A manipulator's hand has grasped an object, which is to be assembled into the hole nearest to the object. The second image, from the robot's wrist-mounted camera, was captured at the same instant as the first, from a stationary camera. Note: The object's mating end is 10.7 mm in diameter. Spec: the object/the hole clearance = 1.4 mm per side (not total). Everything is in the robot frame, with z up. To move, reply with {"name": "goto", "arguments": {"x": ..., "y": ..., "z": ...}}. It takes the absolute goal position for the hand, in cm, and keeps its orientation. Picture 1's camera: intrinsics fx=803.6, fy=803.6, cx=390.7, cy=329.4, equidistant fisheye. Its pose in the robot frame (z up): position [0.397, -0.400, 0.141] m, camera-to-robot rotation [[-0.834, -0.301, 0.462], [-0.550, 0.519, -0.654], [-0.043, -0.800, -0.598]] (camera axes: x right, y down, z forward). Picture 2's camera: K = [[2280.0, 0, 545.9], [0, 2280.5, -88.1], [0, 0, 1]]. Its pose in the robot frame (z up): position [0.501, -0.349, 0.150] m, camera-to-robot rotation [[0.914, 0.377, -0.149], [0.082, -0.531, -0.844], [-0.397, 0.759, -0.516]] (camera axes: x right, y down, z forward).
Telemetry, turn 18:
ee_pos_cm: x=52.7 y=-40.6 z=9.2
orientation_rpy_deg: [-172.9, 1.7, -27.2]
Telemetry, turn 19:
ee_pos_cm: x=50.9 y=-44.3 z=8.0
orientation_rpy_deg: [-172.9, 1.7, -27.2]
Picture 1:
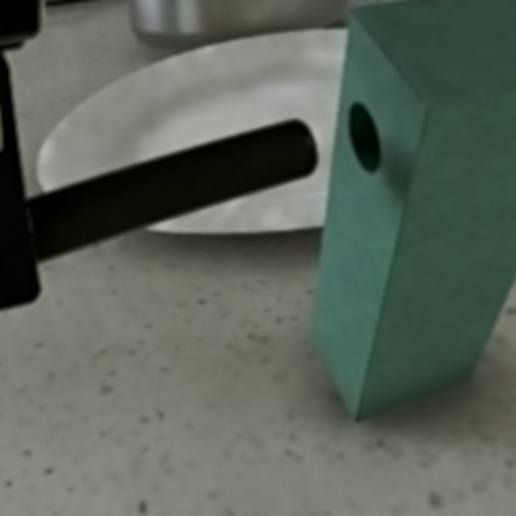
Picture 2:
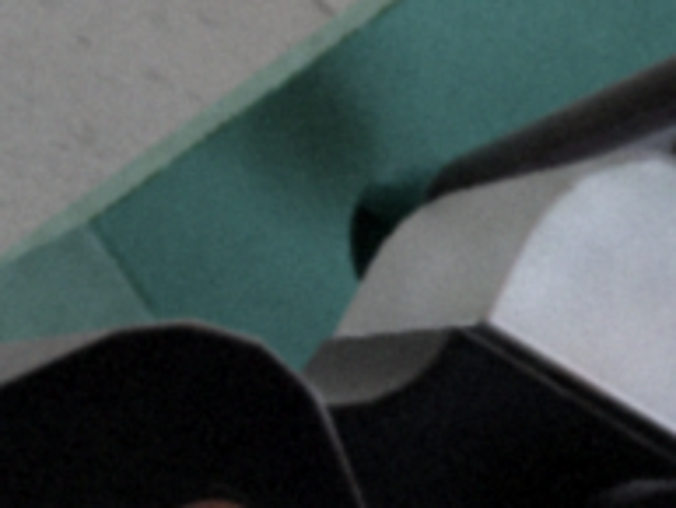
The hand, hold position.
{"name": "goto", "arguments": {"x": 50.9, "y": -44.3, "z": 8.0}}
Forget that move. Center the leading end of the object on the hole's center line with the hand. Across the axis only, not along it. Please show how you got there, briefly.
Now at x=50.9 y=-44.3 z=8.0
Move by x=0.1 y=-0.1 z=-0.2
x: 50.9 + 0.1 = 51.0
y: -44.3 - 0.1 = -44.4
z: 8.0 - 0.2 = 7.8
Final answer: {"name": "goto", "arguments": {"x": 51.0, "y": -44.4, "z": 7.8}}
